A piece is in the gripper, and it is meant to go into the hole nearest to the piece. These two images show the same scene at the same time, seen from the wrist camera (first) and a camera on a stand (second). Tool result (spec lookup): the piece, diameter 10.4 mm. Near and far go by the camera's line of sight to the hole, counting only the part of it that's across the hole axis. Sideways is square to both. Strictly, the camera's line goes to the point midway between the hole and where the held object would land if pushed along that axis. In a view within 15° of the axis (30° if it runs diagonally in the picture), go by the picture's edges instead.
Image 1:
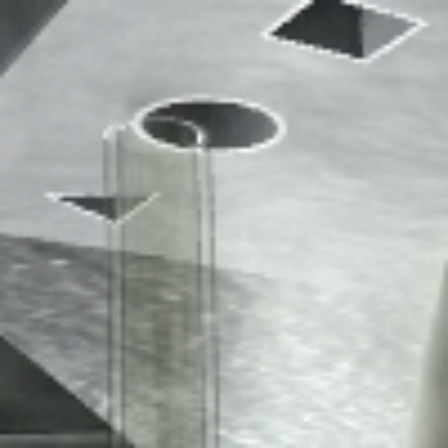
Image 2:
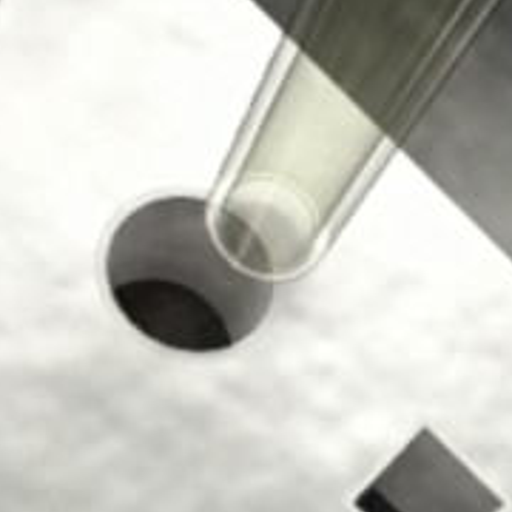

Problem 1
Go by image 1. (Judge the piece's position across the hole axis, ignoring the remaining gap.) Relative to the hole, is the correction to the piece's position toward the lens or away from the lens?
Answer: Away from the lens
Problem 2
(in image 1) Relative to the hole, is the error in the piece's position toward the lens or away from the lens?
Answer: Toward the lens
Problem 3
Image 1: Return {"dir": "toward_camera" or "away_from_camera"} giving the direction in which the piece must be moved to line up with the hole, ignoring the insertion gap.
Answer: {"dir": "away_from_camera"}
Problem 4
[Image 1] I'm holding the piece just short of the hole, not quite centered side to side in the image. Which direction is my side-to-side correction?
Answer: Rightward.
